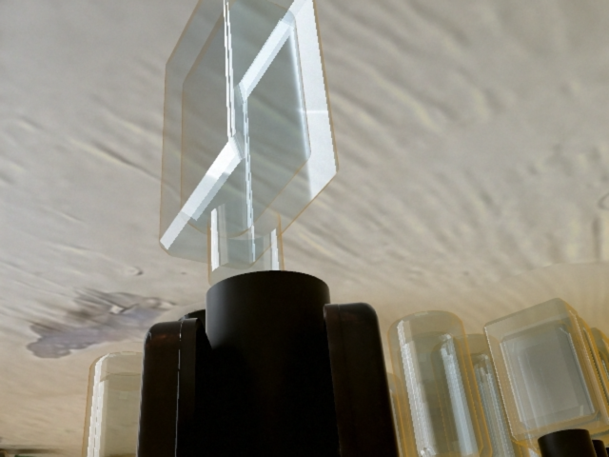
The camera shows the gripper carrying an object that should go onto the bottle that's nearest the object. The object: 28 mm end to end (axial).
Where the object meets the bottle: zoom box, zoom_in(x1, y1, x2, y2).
zoom_in(130, 107, 480, 457)
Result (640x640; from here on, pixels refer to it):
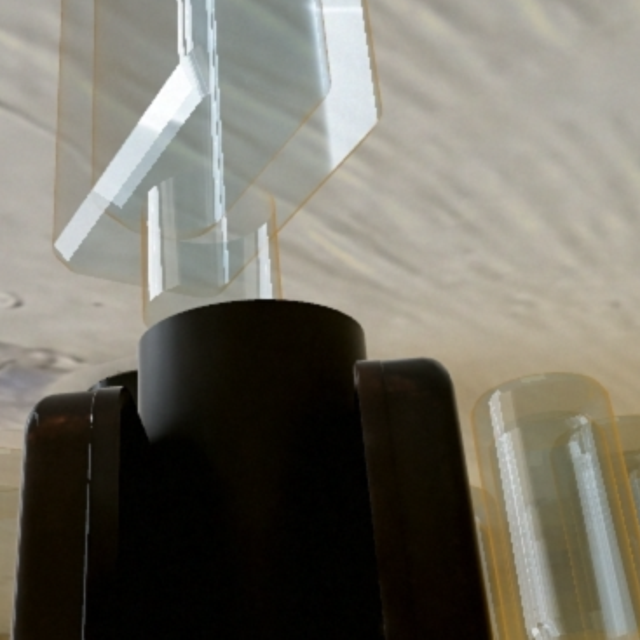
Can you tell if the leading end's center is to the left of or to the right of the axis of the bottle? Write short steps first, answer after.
Leading end at [252, 346], bottle at [213, 315]
Gap along the axis ≈ 5.1 mm
Pushed straight on, it lands at [248, 293]
Its miss has a component of 36.5 px right
Scale that way ≈ 11.41 px/mm
Offset = 36.5 / 11.41 = 3.2 mm
Answer: right
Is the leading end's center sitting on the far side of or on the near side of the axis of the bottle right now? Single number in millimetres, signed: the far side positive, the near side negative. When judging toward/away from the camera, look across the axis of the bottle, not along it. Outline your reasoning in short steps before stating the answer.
Leading end at [252, 346], bottle at [213, 315]
Gap along the axis ≈ 5.1 mm
Pushed straight on, it lands at [248, 293]
Its miss has a component of 19.2 px to the near side
Scale that way ≈ 5.57 px/mm
Offset = 19.2 / 5.57 = 3.4 mm
Answer: -3.4
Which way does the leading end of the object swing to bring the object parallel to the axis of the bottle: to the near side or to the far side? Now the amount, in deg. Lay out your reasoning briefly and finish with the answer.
If it were straight, the object would be seen about 63° from end-on
It's seen about 68° from end-on
Its back end leans 68 - 63 = 5° to the far side, so its leading end points to the near side
Answer: far side, 5 degrees
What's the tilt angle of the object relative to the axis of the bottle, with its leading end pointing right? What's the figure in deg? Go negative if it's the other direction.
0
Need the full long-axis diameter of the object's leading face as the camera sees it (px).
227 px
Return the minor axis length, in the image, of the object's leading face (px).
86 px
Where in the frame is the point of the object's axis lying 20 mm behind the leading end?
[264, 586]
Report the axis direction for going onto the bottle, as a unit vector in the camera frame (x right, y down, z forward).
[-0.08, -0.84, 0.54]
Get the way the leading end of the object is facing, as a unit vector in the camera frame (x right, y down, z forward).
[-0.07, -0.88, 0.46]
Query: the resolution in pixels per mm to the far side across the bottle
5.4
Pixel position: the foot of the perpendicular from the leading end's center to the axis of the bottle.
[215, 366]
